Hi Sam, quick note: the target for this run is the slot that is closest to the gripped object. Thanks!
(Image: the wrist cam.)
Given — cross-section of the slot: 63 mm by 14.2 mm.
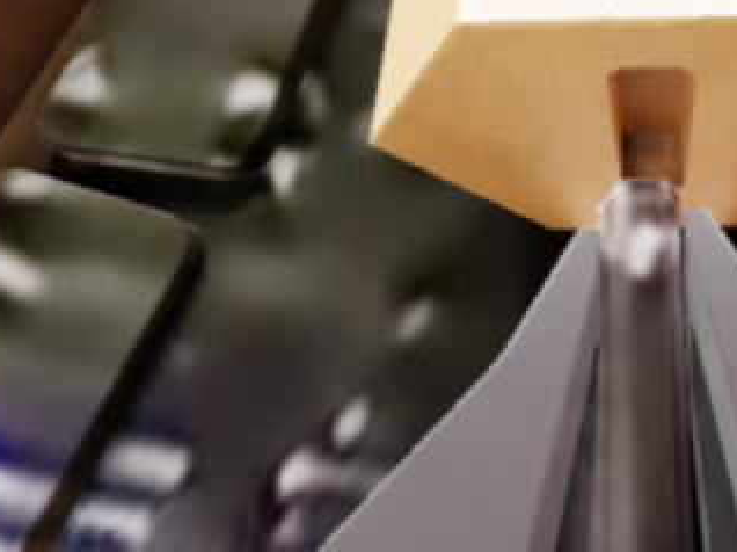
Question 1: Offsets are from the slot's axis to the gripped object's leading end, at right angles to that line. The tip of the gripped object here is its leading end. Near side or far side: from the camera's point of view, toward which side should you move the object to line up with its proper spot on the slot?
Far side
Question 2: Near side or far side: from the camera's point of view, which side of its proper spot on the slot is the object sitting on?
Near side
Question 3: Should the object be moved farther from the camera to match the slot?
Yes
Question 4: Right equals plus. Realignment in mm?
2.1 mm
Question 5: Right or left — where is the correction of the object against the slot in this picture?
Right
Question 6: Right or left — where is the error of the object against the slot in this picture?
Left
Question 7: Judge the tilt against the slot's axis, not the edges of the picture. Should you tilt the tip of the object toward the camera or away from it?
away
